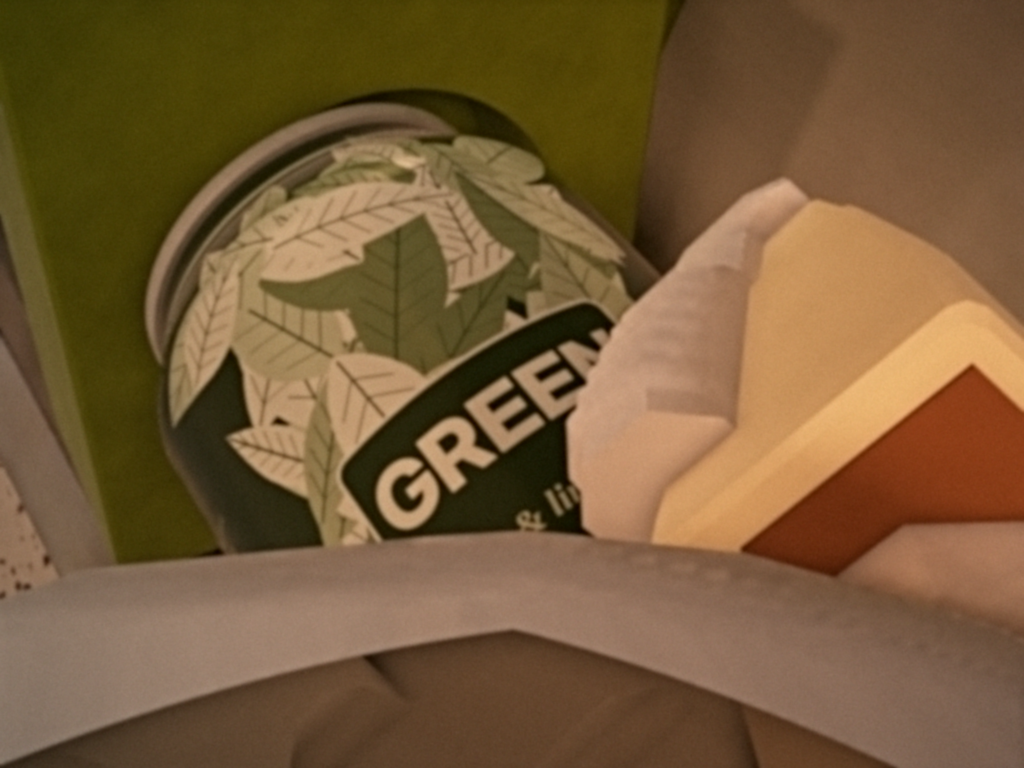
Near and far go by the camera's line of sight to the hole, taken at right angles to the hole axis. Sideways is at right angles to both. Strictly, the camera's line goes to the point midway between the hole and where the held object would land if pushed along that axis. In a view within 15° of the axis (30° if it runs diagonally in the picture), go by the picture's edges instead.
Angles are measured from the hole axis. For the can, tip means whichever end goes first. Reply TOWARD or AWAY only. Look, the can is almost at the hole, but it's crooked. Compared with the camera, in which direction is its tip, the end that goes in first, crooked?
TOWARD

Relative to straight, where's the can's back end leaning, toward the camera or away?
It's leaning away from the camera.

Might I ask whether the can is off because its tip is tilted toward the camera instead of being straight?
Yes

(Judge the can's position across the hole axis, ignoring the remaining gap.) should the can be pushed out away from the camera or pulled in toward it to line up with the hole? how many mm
pushed out away from the camera, 20.5 mm

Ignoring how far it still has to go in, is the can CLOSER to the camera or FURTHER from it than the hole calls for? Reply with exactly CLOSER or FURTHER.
CLOSER

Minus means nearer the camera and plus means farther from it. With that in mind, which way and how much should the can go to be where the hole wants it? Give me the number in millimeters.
+20.5 mm

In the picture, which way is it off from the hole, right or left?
left

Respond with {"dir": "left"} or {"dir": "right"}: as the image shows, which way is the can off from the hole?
{"dir": "left"}

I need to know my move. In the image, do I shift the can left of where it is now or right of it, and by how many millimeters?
Right of it, 4.6 mm
